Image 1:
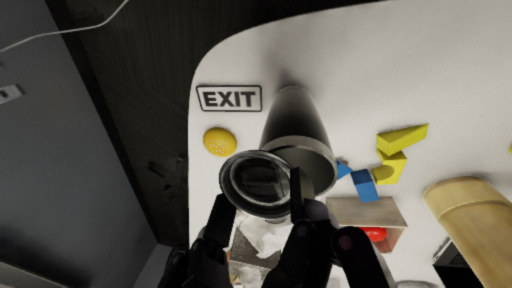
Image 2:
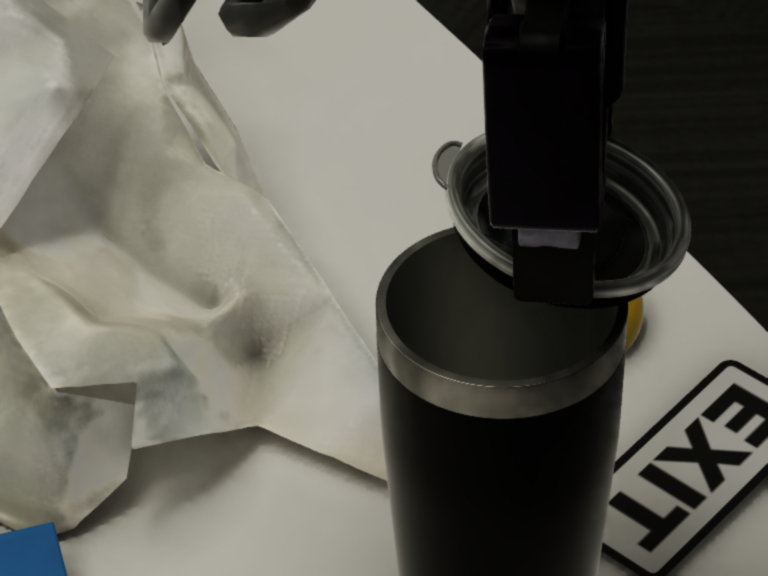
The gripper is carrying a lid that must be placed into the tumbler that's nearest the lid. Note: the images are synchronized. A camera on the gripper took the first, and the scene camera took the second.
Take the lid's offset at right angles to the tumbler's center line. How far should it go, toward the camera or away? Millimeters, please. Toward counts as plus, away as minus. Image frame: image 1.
+1 mm

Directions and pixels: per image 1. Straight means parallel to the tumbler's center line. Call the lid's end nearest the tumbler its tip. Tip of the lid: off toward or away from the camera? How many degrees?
Away, 10°

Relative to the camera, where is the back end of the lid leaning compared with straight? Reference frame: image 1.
Toward the camera

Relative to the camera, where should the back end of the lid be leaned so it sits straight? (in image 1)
Away from the camera

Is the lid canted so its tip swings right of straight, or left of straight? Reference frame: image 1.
Right

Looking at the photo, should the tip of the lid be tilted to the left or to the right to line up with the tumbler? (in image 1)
To the left.

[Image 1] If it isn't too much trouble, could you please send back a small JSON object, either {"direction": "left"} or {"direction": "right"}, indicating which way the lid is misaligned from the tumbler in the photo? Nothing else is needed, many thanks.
{"direction": "left"}

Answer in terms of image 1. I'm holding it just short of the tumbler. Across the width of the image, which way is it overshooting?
To the left.

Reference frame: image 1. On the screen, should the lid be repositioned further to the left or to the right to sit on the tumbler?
It should be repositioned further to the right.
